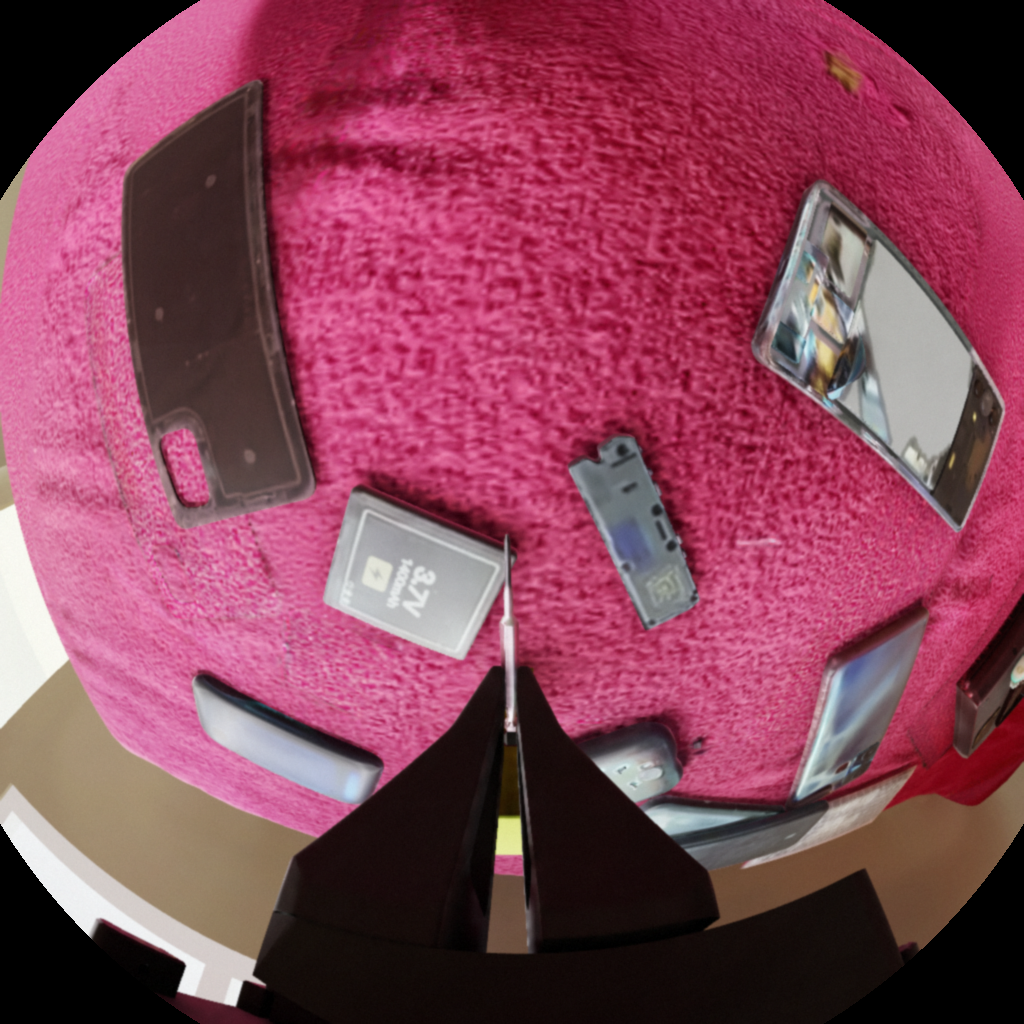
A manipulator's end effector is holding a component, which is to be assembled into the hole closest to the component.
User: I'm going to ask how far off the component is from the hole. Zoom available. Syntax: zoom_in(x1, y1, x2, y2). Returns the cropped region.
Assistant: zoom_in(450, 670, 570, 790)
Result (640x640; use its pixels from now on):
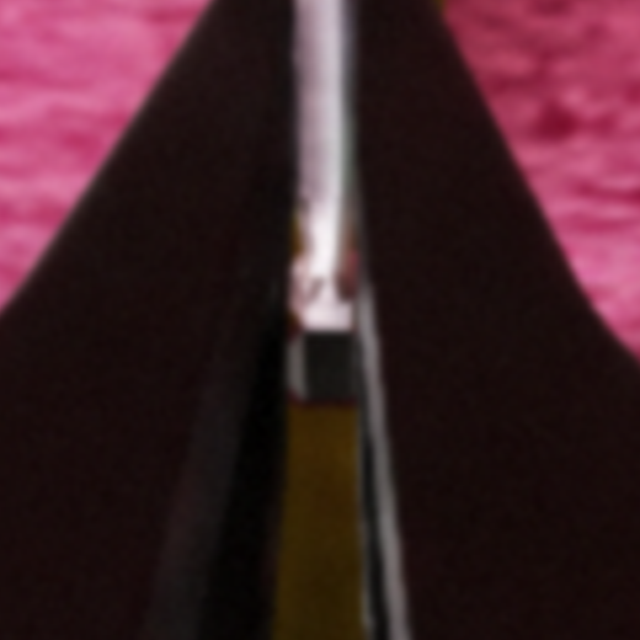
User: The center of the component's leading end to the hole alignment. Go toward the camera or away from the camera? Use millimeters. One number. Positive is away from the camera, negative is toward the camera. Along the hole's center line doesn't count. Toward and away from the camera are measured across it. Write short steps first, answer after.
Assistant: Leading end at (329, 307), hole at (326, 364)
Gap along the axis ≈ 8.6 mm
Pushed straight in, it lands at (333, 398)
Its miss has a component of 34.0 px toward the camera
Scale that way ≈ 13.21 px/mm
Offset = 34.0 / 13.21 = 2.6 mm
Final answer: +2.6
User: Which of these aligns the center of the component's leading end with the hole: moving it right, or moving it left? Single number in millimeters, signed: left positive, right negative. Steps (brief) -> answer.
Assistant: Leading end at (329, 307), hole at (326, 364)
Gap along the axis ≈ 8.6 mm
Pushed straight in, it lands at (333, 398)
Its miss has a component of 5.3 px right
Scale that way ≈ 17.49 px/mm
Offset = 5.3 / 17.49 = 0.3 mm
Final answer: +0.3
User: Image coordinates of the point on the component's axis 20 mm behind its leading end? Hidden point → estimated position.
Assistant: (321, 56)
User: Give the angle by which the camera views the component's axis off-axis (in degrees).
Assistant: 39°
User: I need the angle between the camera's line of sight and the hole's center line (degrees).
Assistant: 38°
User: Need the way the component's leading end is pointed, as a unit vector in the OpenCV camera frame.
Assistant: [0.02, 0.93, 0.36]
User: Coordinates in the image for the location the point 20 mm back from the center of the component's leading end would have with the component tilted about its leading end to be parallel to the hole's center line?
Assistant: (320, 55)
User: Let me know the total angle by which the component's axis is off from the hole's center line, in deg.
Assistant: 0°
